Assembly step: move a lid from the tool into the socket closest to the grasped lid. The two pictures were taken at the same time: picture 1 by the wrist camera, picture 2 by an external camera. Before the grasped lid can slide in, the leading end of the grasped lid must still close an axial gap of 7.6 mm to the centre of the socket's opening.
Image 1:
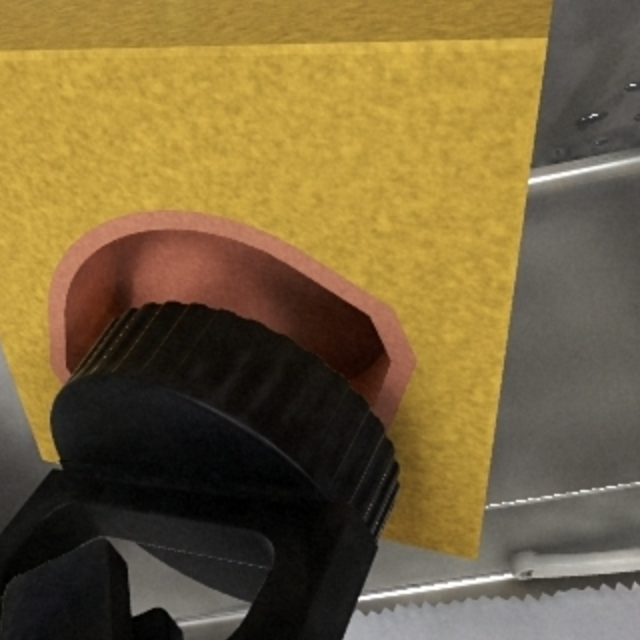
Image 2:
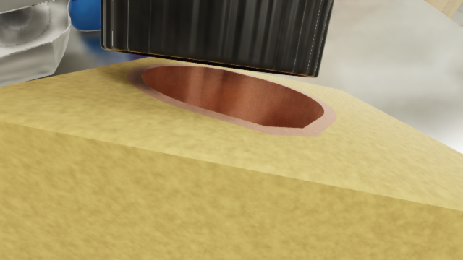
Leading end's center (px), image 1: (237, 425)
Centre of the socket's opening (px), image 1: (208, 365)
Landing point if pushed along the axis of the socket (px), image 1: (248, 400)
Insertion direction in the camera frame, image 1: [0.40, -0.62, 0.68]

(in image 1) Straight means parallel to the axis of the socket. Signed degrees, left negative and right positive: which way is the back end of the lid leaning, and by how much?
-5.8°

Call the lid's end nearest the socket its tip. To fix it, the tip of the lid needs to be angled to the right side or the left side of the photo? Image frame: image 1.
It needs to be angled to the left side.
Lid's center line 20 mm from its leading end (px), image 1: (193, 498)
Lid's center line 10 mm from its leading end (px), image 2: (218, 34)
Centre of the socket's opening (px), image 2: (235, 86)
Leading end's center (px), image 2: (215, 65)
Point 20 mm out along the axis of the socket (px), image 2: (246, 33)
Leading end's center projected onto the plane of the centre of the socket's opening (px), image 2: (211, 86)

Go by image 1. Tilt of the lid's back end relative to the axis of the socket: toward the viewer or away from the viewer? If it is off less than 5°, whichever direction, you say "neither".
Away

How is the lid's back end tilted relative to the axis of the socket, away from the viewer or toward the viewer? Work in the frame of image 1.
Away

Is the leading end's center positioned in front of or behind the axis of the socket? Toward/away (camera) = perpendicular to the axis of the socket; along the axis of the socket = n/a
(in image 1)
Behind
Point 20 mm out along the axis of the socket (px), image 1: (175, 431)

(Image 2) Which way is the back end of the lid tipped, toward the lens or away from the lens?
Away from the lens

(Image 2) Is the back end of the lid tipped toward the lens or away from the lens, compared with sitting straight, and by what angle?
Away from the lens, 8.3°
